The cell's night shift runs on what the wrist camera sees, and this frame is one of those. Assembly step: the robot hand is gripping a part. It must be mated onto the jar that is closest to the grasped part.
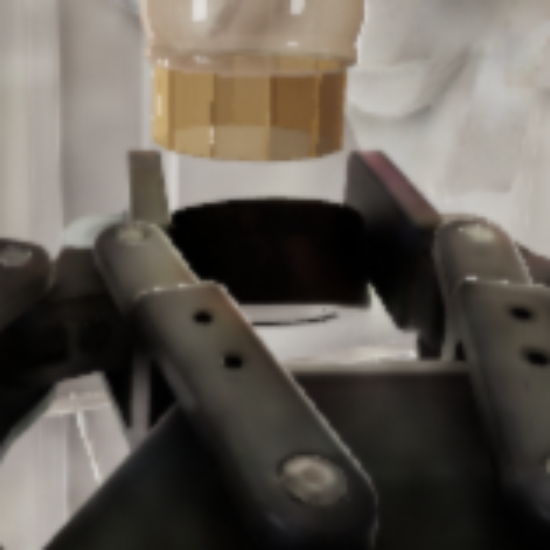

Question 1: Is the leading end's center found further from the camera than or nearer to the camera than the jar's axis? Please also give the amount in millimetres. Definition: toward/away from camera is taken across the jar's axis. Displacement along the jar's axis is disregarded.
Can't tell exactly from this view: somewhere between 6 mm nearer and 10 mm further. A closer look or another angle would help.
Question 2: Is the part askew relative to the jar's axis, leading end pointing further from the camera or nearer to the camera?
Further
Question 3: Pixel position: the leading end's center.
(256, 224)
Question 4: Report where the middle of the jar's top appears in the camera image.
(247, 141)
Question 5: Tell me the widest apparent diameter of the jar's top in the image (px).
189 px
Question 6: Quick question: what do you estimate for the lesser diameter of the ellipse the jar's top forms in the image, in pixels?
37 px
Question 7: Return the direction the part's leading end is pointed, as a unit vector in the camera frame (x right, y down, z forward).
[0.00, -0.95, 0.32]
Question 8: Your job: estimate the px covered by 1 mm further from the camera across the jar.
1.0
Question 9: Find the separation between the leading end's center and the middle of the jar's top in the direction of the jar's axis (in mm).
19 mm
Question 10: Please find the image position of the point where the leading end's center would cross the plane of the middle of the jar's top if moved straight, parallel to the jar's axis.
(259, 138)
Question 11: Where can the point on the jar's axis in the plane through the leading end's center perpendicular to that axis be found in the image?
(244, 228)
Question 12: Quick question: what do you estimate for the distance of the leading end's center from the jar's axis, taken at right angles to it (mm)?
4 mm
